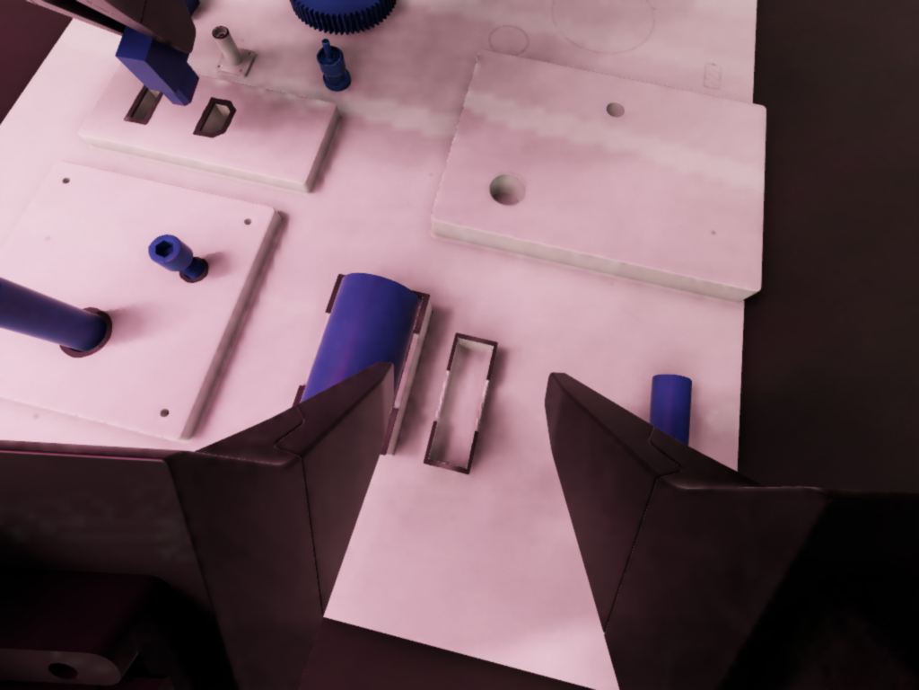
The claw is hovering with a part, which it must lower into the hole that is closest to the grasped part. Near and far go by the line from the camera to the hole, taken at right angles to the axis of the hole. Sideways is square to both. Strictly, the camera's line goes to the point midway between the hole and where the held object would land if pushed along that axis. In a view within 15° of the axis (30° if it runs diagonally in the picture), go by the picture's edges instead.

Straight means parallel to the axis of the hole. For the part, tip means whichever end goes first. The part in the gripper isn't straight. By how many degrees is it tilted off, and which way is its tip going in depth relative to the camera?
4°, tip away from the camera

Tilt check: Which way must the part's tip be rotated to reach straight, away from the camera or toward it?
The tip must be rotated 4° toward the camera.

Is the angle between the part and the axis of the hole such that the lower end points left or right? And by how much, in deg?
right, 6°

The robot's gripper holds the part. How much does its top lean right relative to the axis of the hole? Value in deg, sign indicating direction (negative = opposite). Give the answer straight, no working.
-6

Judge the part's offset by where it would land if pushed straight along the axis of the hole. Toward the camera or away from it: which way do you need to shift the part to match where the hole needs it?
Away

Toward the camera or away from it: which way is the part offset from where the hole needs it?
Toward

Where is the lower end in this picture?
[186, 89]

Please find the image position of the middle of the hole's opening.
[216, 118]

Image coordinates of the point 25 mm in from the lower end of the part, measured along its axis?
[141, 38]

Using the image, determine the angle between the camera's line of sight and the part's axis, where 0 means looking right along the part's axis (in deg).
50°

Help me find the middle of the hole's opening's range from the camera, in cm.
25.9 cm

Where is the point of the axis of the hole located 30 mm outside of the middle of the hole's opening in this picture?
[176, 60]

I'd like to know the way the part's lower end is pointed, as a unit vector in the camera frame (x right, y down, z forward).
[0.02, 0.15, 0.99]

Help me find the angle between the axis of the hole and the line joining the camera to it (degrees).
51°

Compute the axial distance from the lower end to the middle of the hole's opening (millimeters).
20 mm

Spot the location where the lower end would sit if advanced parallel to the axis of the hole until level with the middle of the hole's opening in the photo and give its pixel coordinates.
[212, 125]

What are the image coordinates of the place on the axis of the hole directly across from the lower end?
[190, 81]

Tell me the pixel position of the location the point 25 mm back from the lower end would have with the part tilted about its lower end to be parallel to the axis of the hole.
[145, 31]
